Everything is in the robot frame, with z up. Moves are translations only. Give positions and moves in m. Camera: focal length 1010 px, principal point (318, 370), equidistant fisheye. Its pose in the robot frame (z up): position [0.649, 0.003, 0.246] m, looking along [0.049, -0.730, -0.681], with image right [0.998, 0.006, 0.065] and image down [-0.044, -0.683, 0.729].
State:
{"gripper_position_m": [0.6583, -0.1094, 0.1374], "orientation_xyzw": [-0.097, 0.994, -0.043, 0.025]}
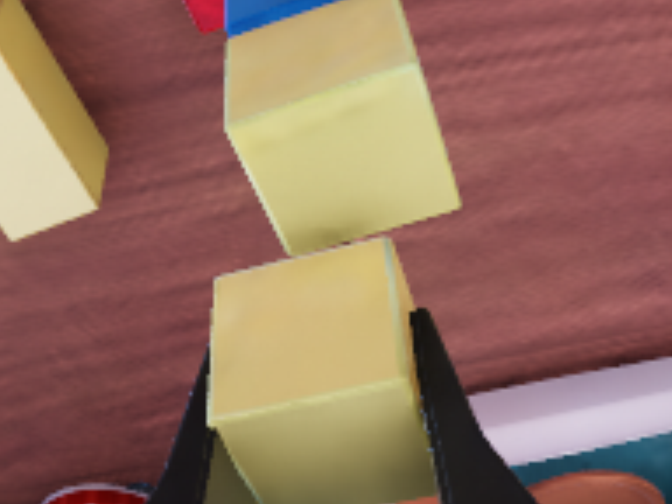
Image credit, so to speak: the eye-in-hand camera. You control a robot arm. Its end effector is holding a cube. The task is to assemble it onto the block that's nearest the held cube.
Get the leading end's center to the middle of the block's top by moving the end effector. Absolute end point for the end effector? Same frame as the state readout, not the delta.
[0.6621, -0.0859, 0.1289]
